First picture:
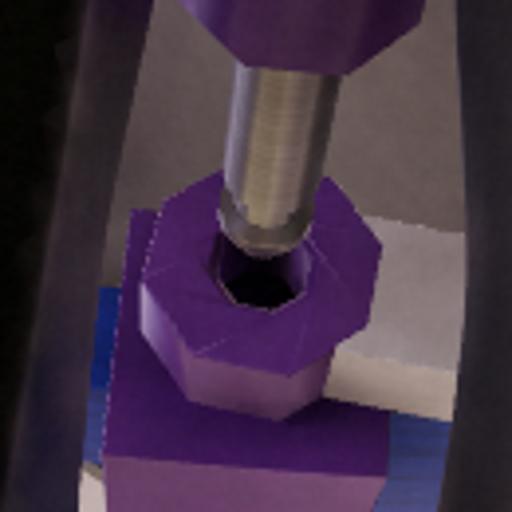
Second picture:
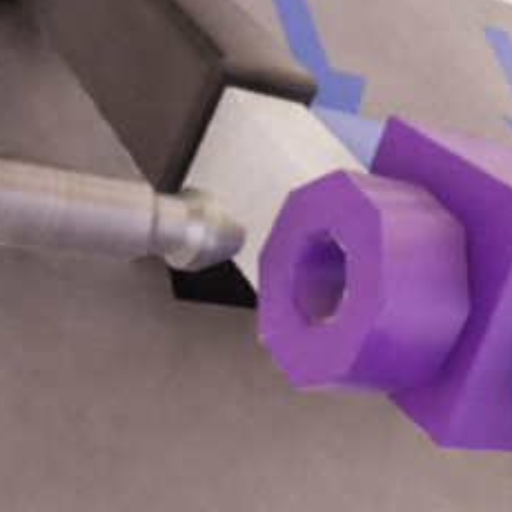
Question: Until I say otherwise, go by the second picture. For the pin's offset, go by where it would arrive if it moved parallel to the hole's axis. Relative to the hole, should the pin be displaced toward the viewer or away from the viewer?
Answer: Away from the viewer
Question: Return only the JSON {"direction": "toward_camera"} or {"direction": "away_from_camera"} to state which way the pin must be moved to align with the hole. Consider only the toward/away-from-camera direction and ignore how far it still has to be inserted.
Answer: {"direction": "away_from_camera"}
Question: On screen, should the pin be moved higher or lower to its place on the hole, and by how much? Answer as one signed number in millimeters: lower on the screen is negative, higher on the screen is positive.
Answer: -3.1 mm
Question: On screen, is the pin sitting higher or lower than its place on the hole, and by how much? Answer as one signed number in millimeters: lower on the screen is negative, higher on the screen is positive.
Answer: +3.1 mm
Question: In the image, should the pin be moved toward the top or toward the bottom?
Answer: Bottom
